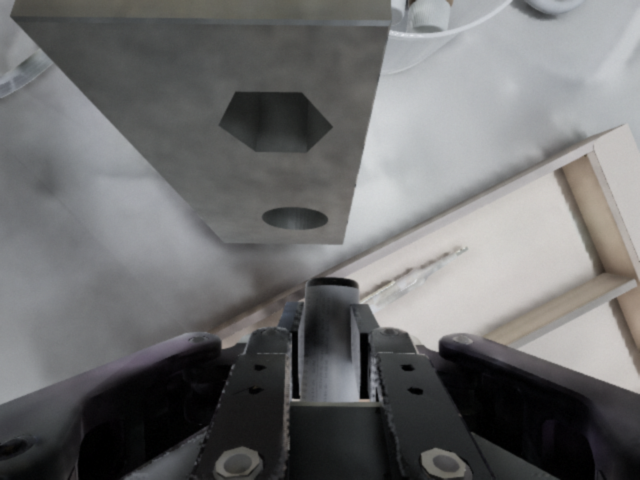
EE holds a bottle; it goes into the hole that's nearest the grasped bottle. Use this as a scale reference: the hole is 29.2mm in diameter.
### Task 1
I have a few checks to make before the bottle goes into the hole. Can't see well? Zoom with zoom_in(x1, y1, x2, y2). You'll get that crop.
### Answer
zoom_in(140, 110, 480, 450)
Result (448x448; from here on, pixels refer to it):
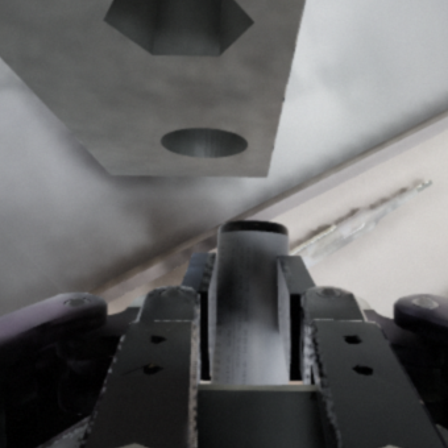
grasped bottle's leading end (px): (253, 225)
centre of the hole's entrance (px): (204, 144)
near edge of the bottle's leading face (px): (255, 219)
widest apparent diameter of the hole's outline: 88 px
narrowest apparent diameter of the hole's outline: 30 px
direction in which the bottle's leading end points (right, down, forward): [0.04, -0.96, 0.28]
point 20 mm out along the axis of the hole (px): (202, 202)
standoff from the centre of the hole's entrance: 25.8 mm
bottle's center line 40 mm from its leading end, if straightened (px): (252, 352)
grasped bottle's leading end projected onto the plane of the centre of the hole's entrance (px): (254, 152)
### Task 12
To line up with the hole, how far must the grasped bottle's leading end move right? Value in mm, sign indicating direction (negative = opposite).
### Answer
-17.2
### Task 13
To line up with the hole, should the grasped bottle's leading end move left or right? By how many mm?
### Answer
left, 17.2 mm
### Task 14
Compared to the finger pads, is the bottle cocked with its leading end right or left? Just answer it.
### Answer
right
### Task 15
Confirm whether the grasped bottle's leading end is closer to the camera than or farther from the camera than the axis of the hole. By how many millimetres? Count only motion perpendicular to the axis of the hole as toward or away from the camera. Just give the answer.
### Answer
farther, 7.5 mm
